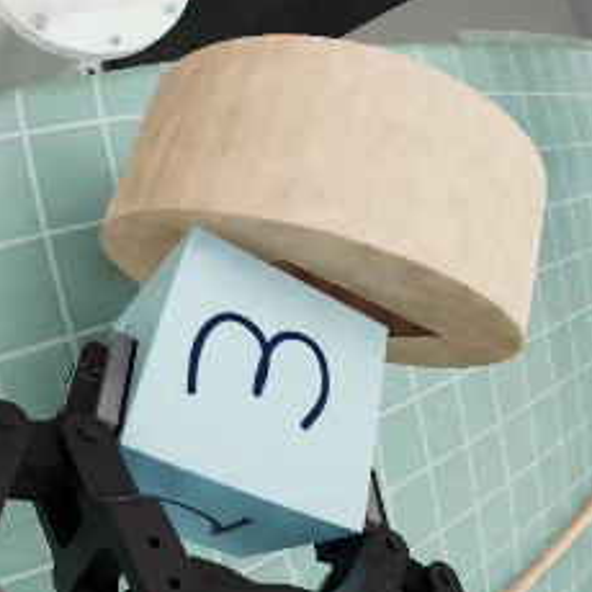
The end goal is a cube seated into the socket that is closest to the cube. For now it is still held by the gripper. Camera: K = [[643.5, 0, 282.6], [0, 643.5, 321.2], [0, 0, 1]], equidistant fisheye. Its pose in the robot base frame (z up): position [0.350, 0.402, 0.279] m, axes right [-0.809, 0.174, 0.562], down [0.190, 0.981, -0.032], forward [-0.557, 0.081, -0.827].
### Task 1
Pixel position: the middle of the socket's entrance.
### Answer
[306, 307]
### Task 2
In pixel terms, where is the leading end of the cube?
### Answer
[241, 325]
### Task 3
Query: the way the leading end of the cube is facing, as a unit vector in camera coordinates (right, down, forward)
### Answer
[0.18, -0.82, 0.55]
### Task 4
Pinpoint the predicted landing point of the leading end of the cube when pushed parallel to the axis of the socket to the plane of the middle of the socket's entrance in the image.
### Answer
[253, 281]
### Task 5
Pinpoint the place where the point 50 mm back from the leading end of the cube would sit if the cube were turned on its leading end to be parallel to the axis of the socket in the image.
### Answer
[200, 471]
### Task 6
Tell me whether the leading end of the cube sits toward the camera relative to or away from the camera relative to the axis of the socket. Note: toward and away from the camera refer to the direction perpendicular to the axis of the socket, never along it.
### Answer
toward
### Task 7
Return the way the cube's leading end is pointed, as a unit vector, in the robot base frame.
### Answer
[-0.60, -0.73, -0.33]
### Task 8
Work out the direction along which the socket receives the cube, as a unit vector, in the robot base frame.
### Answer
[-0.50, -0.86, 0.00]
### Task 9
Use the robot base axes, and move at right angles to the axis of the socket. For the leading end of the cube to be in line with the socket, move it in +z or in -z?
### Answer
-z
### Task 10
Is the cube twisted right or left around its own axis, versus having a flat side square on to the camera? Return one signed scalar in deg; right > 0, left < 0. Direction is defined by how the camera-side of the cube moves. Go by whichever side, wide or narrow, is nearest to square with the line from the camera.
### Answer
20.7
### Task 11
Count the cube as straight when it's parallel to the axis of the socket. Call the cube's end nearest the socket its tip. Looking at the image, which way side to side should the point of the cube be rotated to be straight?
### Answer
Right
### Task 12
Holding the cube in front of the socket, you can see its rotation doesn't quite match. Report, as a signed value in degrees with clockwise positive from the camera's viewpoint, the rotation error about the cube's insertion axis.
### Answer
-7.6 degrees
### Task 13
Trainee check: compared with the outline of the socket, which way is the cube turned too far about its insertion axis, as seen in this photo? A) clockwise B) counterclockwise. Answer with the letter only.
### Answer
B
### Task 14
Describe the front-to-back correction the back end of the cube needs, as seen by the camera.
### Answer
Leaning away from the camera
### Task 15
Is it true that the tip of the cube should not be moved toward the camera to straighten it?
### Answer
No
